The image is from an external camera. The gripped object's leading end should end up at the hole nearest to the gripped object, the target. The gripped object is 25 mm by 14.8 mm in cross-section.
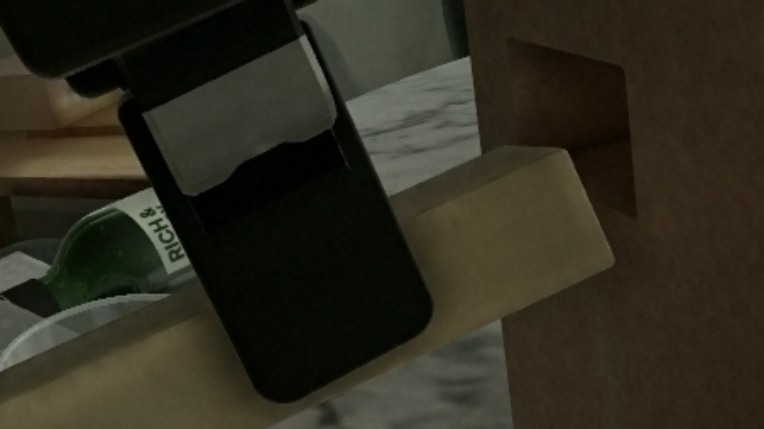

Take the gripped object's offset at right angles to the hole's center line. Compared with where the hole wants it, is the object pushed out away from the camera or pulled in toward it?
Pulled in
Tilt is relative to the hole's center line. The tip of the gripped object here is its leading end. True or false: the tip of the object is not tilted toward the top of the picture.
False
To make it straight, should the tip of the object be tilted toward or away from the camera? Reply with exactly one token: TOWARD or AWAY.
AWAY
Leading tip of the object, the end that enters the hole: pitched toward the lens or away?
Toward the lens
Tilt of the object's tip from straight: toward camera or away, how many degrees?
Toward, 10°
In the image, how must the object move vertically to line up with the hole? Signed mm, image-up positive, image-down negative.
+9 mm
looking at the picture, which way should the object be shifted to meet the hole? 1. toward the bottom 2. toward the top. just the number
2
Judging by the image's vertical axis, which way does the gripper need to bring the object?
Up
